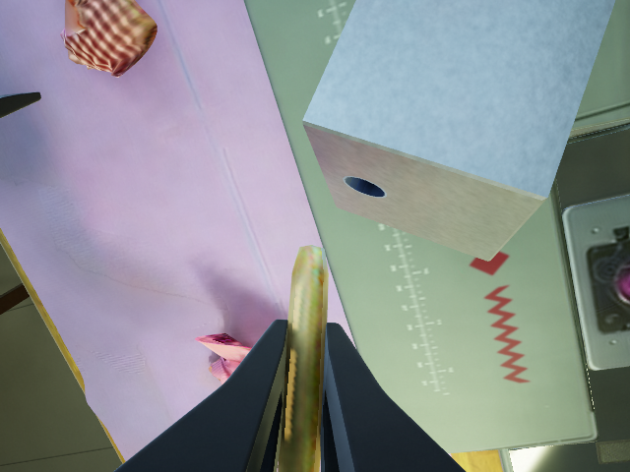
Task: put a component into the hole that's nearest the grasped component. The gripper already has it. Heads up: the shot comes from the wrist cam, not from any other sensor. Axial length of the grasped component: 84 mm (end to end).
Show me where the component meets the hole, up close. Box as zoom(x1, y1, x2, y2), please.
zoom(90, 80, 450, 440)
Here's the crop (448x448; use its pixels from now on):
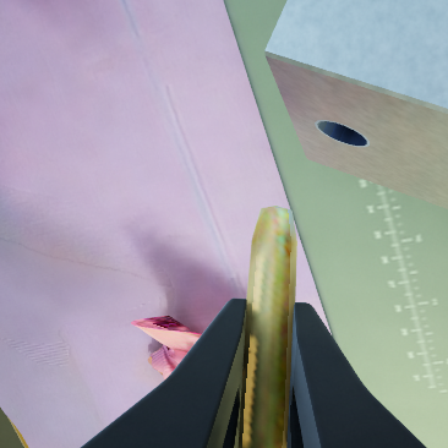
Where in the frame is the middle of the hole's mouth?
(342, 133)
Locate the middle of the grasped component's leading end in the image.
(276, 205)
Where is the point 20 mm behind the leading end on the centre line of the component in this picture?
(270, 312)
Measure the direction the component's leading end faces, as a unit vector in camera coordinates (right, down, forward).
[0.06, -0.99, 0.16]
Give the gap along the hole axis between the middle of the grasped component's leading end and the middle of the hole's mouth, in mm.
18
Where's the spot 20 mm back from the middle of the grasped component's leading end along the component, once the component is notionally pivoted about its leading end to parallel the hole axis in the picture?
(234, 304)
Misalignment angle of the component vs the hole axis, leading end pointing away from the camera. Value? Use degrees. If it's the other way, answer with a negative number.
-0.3
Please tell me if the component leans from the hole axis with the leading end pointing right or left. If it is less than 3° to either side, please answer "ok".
Left
